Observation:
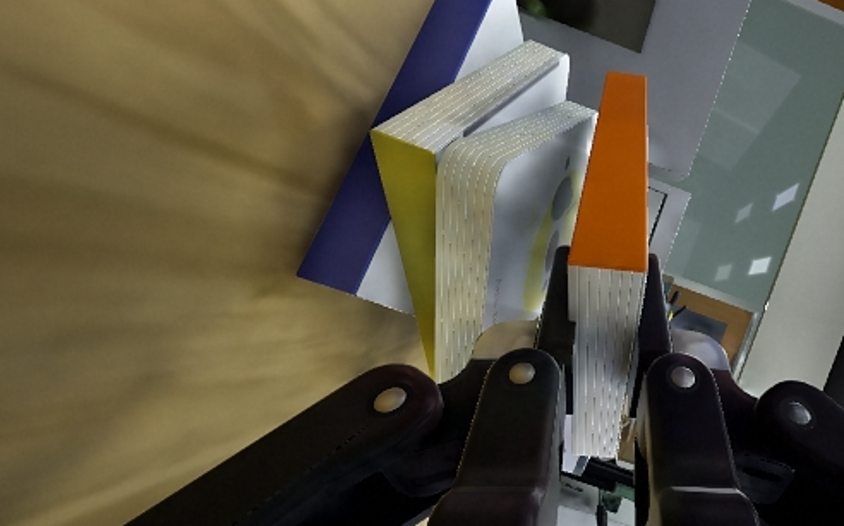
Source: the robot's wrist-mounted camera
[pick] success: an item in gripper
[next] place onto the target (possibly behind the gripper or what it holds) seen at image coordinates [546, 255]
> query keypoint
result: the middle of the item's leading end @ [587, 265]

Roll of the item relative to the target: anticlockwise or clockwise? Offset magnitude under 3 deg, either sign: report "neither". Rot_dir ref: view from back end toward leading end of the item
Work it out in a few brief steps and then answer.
Across its leading end, its midline runs from [586, 344] to [588, 132]
Matched to the target, that would run from [584, 361] to [592, 121]
So it's rolled about 12° anticlockwise
Final answer: Anticlockwise
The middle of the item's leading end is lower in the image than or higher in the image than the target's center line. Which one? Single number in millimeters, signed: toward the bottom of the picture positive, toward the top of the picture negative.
-1.0
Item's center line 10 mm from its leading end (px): [617, 268]
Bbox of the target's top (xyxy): [475, 108, 603, 436]
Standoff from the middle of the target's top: 16.7 mm
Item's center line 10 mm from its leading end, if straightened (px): [615, 275]
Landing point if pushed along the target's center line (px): [540, 249]
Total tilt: 14 deg
